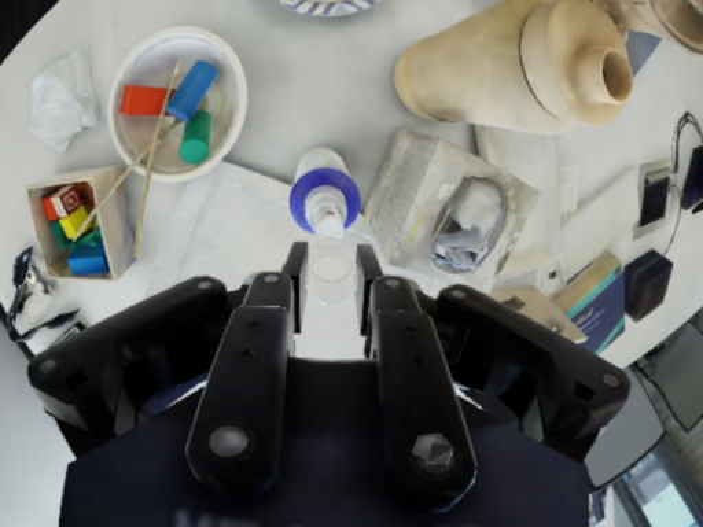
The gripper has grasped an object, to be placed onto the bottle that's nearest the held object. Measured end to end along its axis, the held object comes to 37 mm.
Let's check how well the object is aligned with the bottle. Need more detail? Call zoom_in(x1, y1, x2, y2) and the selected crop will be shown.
zoom_in(280, 210, 440, 370)
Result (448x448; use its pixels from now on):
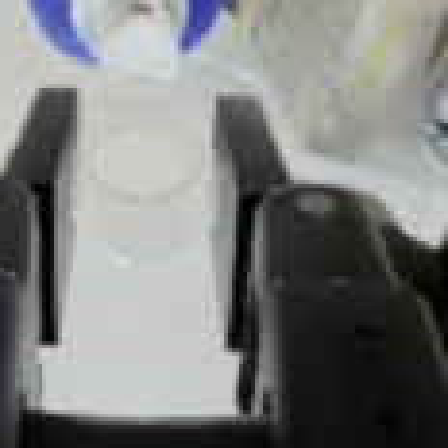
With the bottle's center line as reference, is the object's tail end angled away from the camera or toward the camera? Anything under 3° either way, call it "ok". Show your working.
Leading end at x=142, y=139
30 mm back along its center line: x=144, y=183
If it were straight, that would be at x=154, y=230
The difference has a component of 45.0 px toward the camera
At about 5.87 px/mm, that's 45.0 / 5.87 = 7.7 mm
Its tail end leans asin(7.7 / 30) = 15° that way, so its leading end points away from the camera
Final answer: toward
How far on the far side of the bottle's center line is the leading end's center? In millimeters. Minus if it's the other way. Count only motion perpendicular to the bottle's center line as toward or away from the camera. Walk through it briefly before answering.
Leading end at x=142, y=139, bottle at x=139, y=58
Gap along the axis ≈ 19.8 mm
Pushed straight on, it lands at x=137, y=95
Its miss has a component of 36.0 px away from the camera
Scale that way ≈ 4.7 px/mm
Offset = 36.0 / 4.7 = 7.7 mm
Final answer: +7.7
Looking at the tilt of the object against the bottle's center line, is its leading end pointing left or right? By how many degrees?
right, 1°
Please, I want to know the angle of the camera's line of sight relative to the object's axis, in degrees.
12°
